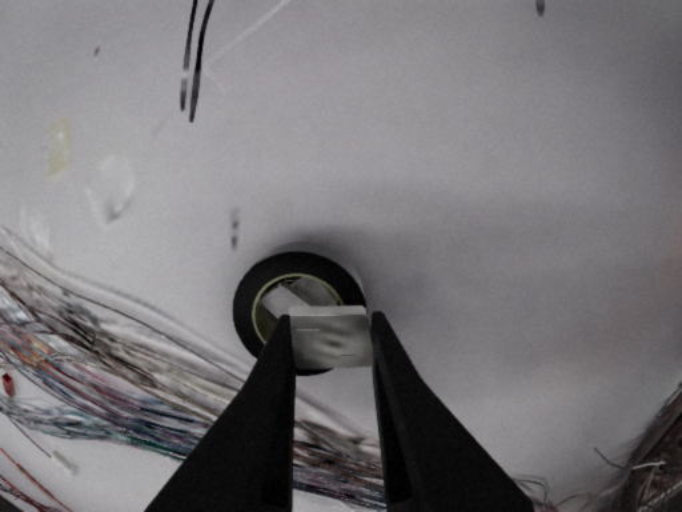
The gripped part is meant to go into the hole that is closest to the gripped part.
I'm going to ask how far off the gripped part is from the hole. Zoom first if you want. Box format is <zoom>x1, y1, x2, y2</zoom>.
<zoom>190, 120, 480, 410</zoom>
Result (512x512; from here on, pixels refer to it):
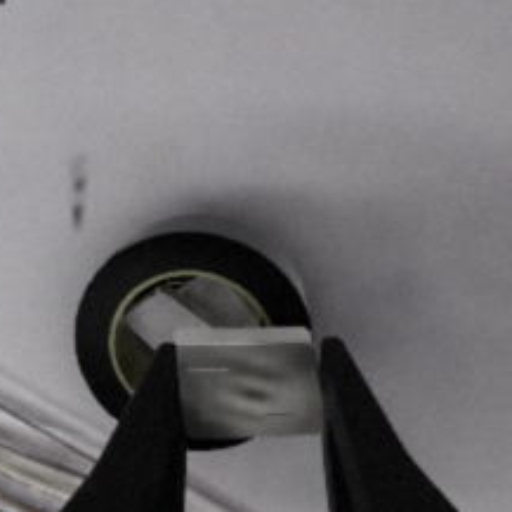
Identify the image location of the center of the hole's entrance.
(191, 351)
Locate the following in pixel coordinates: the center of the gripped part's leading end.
(251, 372)
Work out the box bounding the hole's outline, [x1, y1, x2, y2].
[115, 275, 271, 418]
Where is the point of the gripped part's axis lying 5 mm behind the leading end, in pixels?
(251, 384)
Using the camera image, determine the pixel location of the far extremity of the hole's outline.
(183, 418)
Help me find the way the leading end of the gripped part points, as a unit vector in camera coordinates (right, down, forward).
[-0.03, -0.22, 0.97]
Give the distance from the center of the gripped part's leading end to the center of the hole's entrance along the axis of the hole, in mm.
19.5
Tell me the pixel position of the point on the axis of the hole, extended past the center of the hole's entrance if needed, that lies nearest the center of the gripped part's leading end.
(181, 390)
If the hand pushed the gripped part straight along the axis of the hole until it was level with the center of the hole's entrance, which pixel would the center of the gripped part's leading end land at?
(252, 335)
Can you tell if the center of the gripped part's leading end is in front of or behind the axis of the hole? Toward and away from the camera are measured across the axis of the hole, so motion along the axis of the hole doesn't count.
in front
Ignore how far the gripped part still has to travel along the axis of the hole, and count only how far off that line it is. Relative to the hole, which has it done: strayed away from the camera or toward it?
toward
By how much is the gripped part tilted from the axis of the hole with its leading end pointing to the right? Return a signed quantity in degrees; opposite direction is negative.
-0.7
